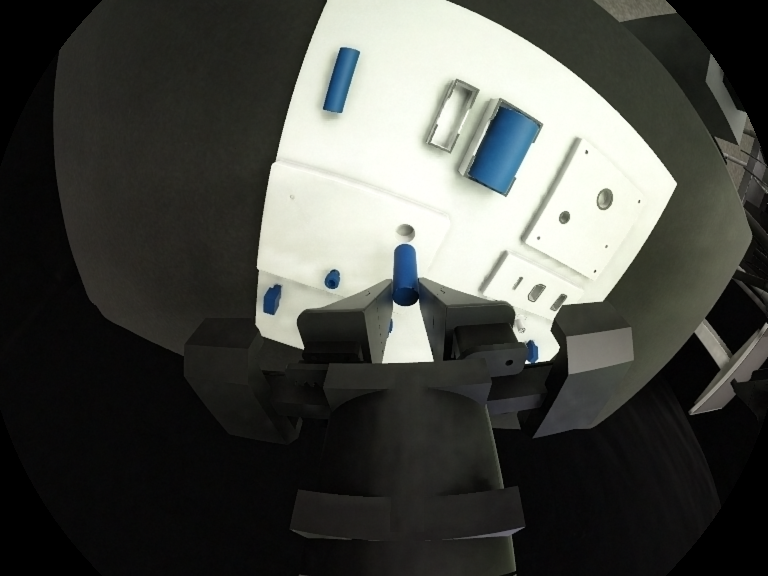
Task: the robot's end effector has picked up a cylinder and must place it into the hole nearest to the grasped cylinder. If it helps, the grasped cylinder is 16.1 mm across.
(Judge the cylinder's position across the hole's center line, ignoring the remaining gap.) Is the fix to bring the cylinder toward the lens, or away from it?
Toward the lens, 3.8 mm.
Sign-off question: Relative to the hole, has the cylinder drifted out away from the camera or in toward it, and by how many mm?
Out away from the camera, 3.8 mm
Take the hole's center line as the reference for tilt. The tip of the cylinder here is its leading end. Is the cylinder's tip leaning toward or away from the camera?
It's leaning toward the camera.
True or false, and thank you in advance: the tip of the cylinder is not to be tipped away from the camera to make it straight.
False
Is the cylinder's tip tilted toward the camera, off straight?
Yes.
